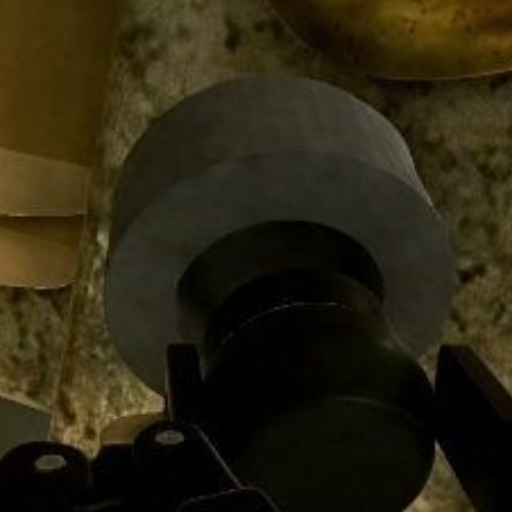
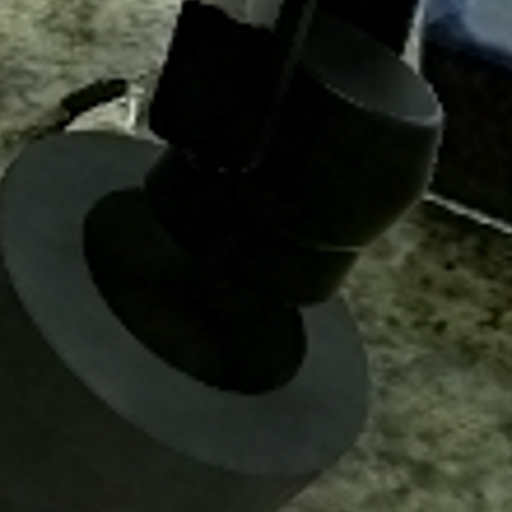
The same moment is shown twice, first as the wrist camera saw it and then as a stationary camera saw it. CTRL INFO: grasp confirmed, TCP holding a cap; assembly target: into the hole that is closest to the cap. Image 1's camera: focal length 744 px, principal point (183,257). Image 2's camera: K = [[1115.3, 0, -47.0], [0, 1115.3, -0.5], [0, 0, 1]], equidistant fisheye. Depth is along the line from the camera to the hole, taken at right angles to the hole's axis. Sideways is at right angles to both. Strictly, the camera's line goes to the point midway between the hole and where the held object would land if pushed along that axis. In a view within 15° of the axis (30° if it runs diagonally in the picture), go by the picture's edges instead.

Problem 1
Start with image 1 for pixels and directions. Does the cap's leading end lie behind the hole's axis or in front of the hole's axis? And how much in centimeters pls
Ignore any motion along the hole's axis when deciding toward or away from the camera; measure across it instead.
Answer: In front, 0.04 cm
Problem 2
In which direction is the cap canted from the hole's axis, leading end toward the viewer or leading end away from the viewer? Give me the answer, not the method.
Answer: Away
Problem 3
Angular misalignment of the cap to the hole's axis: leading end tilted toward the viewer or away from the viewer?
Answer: Away
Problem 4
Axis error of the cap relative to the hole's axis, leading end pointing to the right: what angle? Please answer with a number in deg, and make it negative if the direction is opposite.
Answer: -1
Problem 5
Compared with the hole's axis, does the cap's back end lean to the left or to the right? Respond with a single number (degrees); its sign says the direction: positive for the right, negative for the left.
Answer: 1
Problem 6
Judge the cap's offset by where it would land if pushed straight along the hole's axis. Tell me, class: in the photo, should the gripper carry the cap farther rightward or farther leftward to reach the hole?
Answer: It should carry it farther leftward.
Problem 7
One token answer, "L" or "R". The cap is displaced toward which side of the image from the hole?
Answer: R
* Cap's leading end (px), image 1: (296,348)
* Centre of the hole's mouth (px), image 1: (278,307)
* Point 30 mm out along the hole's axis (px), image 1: (293,389)
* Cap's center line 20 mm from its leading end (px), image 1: (309,401)
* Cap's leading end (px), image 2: (246,226)
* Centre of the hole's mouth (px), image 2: (198,285)
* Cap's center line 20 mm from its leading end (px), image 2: (294,150)
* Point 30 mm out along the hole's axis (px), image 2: (281,187)
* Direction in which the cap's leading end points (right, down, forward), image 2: [-0.36, 0.83, 0.41]
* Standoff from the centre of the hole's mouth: 1.69 cm
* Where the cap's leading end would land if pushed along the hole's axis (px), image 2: (201,279)
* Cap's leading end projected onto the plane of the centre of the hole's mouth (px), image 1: (287,304)
